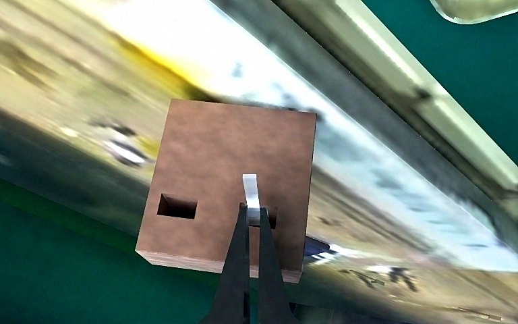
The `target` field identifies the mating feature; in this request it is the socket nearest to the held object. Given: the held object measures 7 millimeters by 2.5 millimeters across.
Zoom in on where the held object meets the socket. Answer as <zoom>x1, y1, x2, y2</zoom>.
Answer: <zoom>200, 170, 300, 270</zoom>
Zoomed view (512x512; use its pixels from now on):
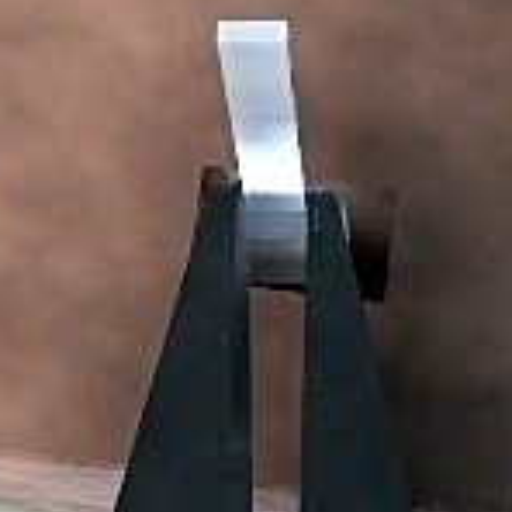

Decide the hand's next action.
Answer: Tilt the held object's back end 3° toward the viewer, pivoting on its leading end. Turn it 7° clockwise, as seen from its back end. Shift the held object 4 mm away from the viewer. Then guide it straight in.
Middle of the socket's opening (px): [292, 233]
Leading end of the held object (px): [282, 260]
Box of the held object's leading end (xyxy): [217, 238, 347, 282]
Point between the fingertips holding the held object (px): [278, 159]
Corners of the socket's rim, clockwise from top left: [203, 165], [397, 188], [383, 302], [186, 278]
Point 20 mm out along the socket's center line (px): [283, 117]
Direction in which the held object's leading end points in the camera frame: [0.04, 0.44, 0.89]
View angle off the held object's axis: 19°
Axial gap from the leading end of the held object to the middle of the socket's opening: 7 mm
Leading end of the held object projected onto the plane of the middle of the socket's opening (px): [286, 296]
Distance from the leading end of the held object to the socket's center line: 4 mm
